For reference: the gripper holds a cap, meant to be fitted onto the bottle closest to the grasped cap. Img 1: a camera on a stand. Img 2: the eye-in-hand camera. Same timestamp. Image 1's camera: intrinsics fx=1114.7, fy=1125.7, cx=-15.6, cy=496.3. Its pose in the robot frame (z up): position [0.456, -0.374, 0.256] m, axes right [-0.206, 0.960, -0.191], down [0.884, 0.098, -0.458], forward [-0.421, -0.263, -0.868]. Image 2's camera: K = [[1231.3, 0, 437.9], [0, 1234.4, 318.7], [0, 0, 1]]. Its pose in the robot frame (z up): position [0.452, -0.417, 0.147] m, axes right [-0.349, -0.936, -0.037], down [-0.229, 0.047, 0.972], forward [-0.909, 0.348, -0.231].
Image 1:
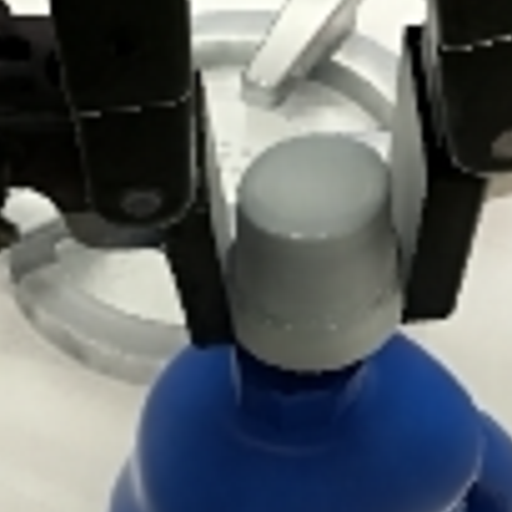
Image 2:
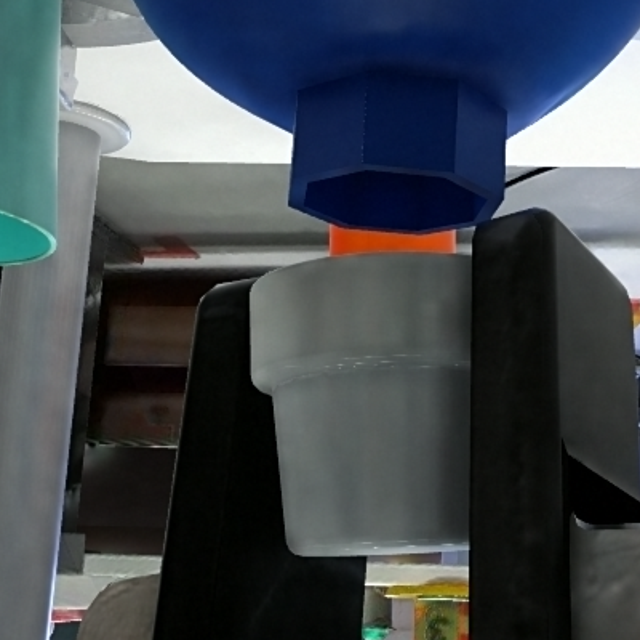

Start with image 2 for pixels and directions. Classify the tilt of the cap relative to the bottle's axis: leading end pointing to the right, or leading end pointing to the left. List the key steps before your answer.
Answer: Leading end at [389, 285]
20 mm back along its center line: [396, 508]
If it were straight, that would be at [378, 508]
The difference has a component of 17.6 px to the right
At about 11.49 px/mm, that's 17.6 / 11.49 = 1.5 mm
Its rear end leans asin(1.5 / 20) = 4° that way, so its leading end points to the left
Answer: left
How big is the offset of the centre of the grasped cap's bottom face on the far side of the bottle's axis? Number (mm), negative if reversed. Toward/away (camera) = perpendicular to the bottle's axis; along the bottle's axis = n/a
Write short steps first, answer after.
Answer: Image 2: leading end at [389, 285], bottle at [394, 203]
Image 1: leading end at [313, 303], bottle at [297, 347]
Let g be the gap along the axis, d the offset away from image 2's camera, and s the offset to the right in image 2
s ≈ -0.1 mm
In image 2 it looks 7.4 mm out along the axis: 0.95 g + 0.32 d = 7.4
In image 1 it looks 6.5 mm out along the axis: 0.57 g + 0.75 d + 0.33 s = 6.5
Solving: g = 6.5 mm, d = 3.8 mm
Answer: 3.8
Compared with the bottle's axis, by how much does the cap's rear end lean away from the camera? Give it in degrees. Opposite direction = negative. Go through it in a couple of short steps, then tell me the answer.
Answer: If it were straight, the cap would be seen about 75° from end-on
It's seen about 77° from end-on
Its rear end leans 77 - 75 = 2° further from the camera, so its leading end points nearer to the camera
Answer: 2
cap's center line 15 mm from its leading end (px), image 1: [314, 230]
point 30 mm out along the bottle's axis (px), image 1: [310, 210]
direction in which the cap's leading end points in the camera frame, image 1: [0.24, 0.51, 0.83]
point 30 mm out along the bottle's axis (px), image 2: [377, 547]
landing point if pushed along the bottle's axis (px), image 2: [392, 216]
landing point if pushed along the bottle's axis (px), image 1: [310, 329]
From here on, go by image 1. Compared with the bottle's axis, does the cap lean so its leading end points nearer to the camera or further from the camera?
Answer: nearer
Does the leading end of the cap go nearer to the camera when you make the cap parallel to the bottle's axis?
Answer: no
